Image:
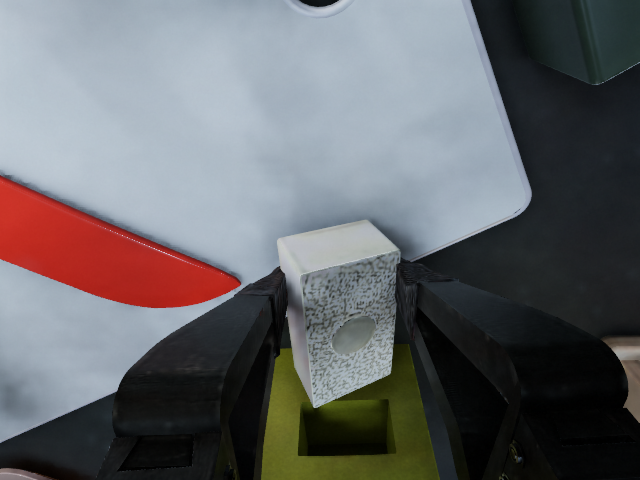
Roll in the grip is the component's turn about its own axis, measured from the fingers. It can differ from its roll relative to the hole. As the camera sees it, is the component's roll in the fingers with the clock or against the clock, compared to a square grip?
against the clock
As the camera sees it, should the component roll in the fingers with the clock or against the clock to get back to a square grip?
with the clock
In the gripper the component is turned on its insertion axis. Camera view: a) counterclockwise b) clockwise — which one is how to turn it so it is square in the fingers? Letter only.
b
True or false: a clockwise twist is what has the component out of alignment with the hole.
False
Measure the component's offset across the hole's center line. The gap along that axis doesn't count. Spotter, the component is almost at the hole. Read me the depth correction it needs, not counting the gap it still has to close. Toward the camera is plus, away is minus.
+19.5 mm
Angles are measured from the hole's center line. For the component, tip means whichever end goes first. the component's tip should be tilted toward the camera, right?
yes
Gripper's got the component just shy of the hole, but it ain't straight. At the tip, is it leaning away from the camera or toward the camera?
Away
